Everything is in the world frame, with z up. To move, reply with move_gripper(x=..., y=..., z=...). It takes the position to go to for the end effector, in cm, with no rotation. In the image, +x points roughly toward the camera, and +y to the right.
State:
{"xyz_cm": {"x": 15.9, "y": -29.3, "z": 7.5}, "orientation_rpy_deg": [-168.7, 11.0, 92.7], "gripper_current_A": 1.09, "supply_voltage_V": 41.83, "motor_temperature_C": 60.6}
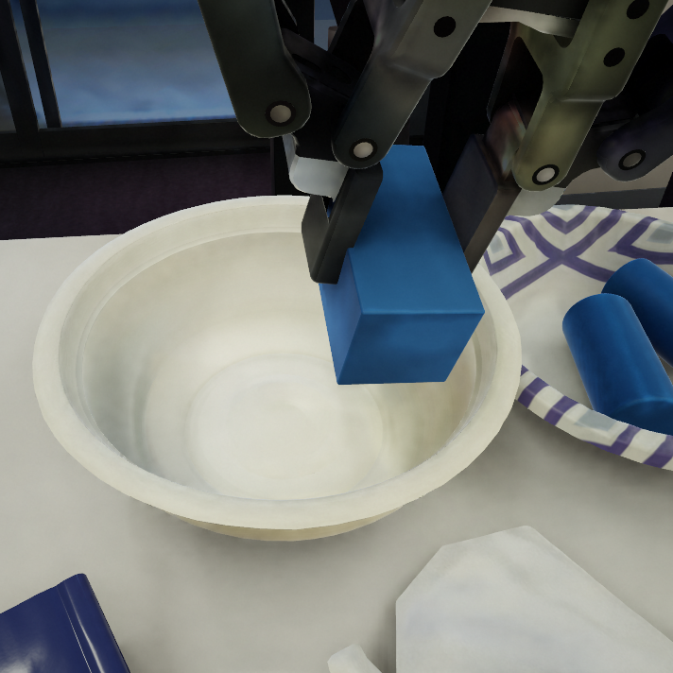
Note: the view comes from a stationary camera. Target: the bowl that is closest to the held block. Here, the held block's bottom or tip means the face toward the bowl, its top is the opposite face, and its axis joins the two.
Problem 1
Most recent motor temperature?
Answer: 60.6 C

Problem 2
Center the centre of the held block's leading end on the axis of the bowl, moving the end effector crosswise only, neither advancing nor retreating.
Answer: move_gripper(x=13.7, y=-31.7, z=7.5)

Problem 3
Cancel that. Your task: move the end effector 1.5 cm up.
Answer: move_gripper(x=15.9, y=-29.3, z=9.0)
